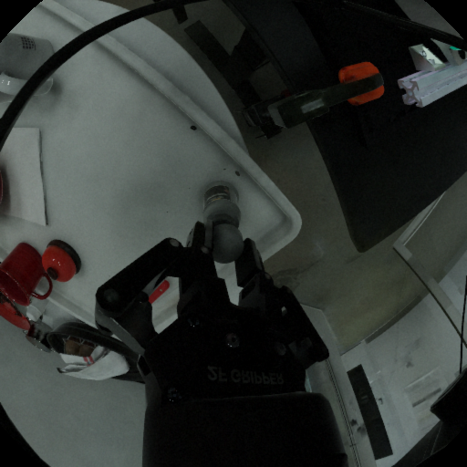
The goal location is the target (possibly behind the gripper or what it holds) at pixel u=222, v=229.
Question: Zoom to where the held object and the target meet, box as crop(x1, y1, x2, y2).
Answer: crop(180, 190, 280, 290)
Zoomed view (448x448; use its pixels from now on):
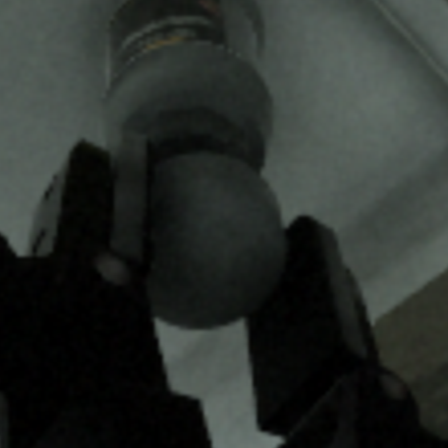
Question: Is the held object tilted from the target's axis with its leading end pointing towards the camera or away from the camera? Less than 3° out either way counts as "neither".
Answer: Away
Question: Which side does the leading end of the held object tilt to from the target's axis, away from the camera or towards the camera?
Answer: Away
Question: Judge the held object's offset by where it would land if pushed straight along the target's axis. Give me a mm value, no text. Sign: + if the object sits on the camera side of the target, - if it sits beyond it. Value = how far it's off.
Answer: 1.8
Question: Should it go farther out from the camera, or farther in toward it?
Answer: Farther out from the camera, 1.8 mm.
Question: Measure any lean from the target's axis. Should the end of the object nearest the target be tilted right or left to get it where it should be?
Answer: right
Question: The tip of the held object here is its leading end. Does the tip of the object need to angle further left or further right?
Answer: Further right
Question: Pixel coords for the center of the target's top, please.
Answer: x=191, y=179
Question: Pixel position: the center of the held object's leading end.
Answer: x=197, y=234
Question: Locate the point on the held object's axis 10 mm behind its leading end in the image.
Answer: x=205, y=259
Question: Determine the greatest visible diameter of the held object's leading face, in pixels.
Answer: 173 px
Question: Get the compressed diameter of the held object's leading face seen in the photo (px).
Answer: 153 px
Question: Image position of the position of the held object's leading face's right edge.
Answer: x=281, y=222
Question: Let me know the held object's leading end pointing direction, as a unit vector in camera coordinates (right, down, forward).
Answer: [-0.19, -0.40, 0.90]
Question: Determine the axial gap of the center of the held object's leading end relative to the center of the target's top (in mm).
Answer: 20.4 mm
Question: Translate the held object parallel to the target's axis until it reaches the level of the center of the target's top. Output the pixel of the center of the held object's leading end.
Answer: x=191, y=172
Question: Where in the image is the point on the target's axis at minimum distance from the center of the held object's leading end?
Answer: x=197, y=241
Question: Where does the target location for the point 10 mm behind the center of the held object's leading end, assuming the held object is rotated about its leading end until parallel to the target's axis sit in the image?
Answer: x=200, y=268
